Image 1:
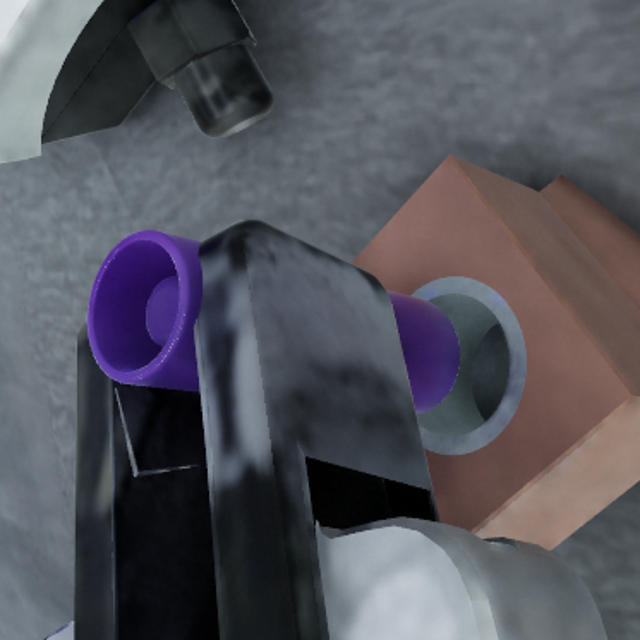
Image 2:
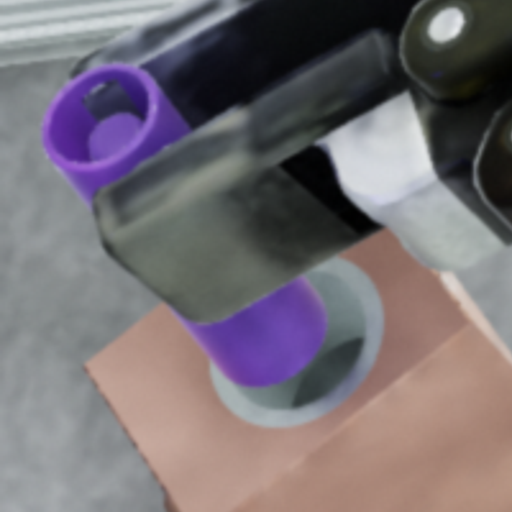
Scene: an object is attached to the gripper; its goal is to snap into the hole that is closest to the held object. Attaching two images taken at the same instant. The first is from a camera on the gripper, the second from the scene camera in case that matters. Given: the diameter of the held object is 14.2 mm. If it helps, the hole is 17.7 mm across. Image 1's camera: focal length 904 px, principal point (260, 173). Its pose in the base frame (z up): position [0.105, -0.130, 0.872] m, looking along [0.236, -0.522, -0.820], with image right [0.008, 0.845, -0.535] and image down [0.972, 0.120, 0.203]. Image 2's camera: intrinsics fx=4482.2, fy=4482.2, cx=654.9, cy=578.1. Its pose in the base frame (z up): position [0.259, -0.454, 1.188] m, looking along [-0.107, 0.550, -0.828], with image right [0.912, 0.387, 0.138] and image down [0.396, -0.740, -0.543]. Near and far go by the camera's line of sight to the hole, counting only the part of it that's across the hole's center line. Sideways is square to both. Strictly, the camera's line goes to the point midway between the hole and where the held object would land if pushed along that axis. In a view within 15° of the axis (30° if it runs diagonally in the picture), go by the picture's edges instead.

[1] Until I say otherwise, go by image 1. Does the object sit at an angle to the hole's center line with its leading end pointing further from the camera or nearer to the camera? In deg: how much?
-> further, 5°
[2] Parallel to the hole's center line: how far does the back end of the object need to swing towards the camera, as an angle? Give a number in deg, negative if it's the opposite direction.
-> -5
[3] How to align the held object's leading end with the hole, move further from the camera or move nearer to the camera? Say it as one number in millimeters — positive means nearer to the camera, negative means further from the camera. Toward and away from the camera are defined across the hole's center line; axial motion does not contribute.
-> 1.9
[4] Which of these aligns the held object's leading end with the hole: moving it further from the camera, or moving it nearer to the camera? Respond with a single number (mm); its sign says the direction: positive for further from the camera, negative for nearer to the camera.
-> -1.9
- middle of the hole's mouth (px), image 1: (448, 363)
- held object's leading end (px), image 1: (410, 355)
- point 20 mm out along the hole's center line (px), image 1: (341, 343)
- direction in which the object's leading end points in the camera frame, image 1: [0.67, 0.24, 0.70]
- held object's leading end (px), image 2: (271, 335)
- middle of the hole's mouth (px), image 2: (296, 340)
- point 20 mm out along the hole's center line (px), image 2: (218, 262)
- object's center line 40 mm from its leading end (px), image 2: (118, 140)
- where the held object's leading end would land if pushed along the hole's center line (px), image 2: (291, 355)
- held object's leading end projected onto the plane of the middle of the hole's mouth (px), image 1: (436, 360)
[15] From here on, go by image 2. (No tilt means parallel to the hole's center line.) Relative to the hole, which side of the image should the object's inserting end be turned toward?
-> Right
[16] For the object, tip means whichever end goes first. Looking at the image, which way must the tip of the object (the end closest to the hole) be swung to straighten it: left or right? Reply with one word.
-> right
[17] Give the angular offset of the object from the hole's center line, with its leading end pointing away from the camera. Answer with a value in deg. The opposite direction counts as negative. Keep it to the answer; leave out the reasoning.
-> -3
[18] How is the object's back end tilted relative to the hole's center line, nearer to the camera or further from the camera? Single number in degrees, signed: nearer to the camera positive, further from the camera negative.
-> -3
